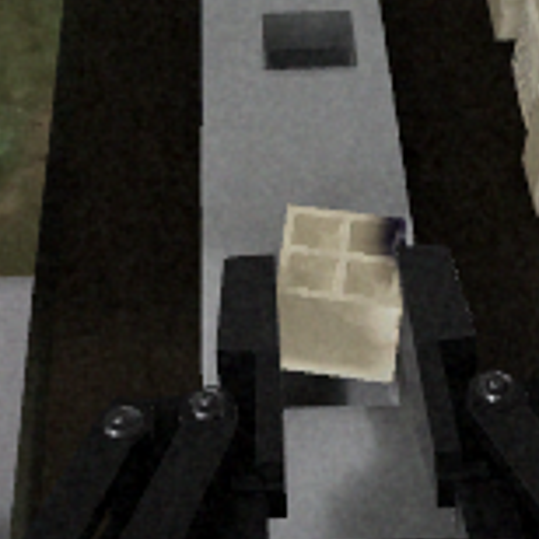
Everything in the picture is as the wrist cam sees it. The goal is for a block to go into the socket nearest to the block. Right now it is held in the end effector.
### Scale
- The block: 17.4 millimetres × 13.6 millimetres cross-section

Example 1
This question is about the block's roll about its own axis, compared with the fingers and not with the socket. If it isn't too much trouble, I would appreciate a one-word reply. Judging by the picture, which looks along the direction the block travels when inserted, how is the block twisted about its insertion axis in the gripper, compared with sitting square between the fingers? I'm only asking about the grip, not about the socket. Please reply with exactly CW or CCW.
CW

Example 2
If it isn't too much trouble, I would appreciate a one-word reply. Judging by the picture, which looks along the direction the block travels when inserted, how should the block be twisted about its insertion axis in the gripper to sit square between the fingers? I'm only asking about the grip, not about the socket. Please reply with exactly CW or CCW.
CCW

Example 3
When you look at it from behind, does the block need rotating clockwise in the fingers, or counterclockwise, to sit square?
counterclockwise

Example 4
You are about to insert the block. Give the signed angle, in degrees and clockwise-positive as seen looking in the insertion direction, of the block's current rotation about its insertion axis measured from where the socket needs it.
+10.2°

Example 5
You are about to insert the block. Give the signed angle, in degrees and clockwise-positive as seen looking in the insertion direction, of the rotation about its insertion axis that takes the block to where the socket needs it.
-10.2°

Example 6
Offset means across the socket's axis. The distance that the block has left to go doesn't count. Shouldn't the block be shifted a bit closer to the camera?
Yes

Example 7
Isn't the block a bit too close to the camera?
No

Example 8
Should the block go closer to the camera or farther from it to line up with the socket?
Closer
